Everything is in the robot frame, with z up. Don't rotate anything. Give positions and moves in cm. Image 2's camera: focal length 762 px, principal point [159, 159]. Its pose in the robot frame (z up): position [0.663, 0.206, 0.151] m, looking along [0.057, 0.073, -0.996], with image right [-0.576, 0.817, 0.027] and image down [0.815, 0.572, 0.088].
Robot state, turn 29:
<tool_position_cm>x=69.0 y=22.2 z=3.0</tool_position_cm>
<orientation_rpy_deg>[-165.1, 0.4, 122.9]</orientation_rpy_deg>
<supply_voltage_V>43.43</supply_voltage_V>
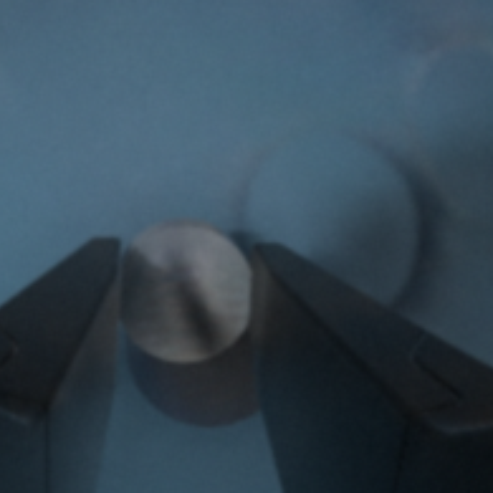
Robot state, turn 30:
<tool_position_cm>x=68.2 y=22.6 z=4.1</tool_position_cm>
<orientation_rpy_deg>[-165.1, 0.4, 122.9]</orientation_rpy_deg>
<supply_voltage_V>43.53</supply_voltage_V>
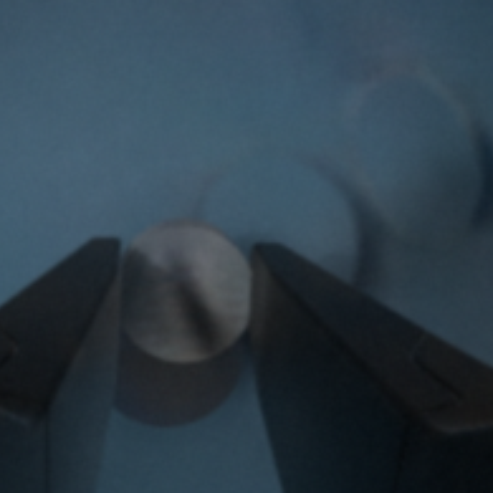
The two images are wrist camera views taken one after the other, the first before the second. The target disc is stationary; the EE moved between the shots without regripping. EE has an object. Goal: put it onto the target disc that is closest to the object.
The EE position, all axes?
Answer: x=68.2 y=22.6 z=4.1
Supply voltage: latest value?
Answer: 43.53 V
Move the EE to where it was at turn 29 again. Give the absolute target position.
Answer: x=69.0 y=22.2 z=3.0
